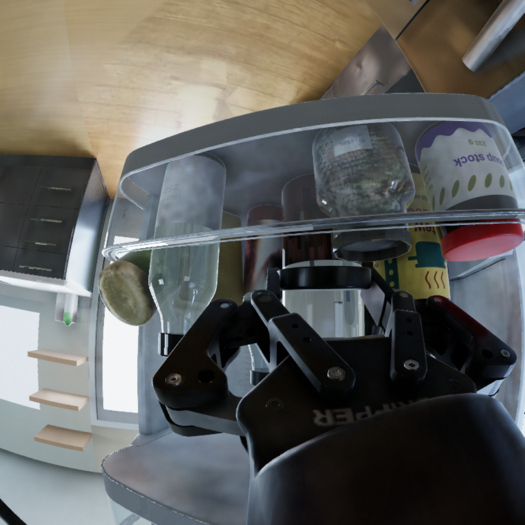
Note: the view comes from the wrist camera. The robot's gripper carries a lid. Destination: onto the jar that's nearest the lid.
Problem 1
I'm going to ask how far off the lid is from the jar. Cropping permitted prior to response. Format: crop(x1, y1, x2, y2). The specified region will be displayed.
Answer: crop(190, 110, 470, 390)
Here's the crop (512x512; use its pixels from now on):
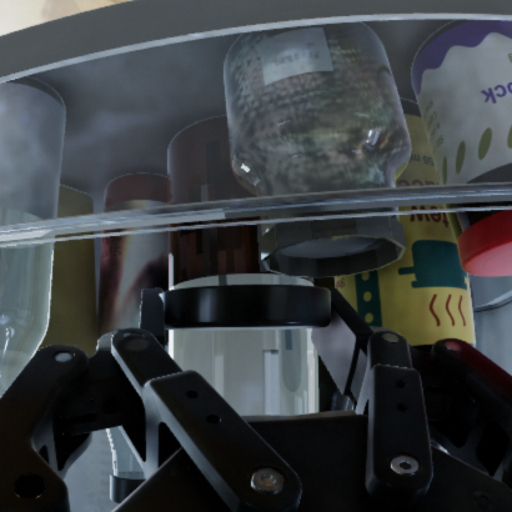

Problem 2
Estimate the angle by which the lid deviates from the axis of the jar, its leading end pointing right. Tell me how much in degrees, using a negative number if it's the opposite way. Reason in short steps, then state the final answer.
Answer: Leading end at (244, 293)
10 mm back along its center line: (244, 323)
If it were straight, that would be at (244, 322)
The difference has a component of 0.5 px left
At about 2.93 px/mm, that's 0.5 / 2.93 = 0.2 mm
Its rear end leans asin(0.2 / 10) = 1° that way, so its leading end points right
Final answer: 1

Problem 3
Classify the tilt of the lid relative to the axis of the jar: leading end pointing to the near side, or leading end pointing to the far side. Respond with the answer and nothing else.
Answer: near side

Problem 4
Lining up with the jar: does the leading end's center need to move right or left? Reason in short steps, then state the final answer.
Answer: Leading end at (244, 293), jar at (333, 260)
Gap along the axis ≈ 11.8 mm
Pushed straight on, it lands at (243, 260)
Its miss has a component of 90.8 px left
Scale that way ≈ 2.83 px/mm
Offset = 90.8 / 2.83 = 32.1 mm
Final answer: right

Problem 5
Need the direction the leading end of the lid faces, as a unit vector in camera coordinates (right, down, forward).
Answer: [0.01, -0.99, 0.12]

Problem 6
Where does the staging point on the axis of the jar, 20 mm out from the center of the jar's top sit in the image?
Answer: (337, 316)

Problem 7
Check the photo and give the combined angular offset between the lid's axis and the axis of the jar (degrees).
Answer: 7
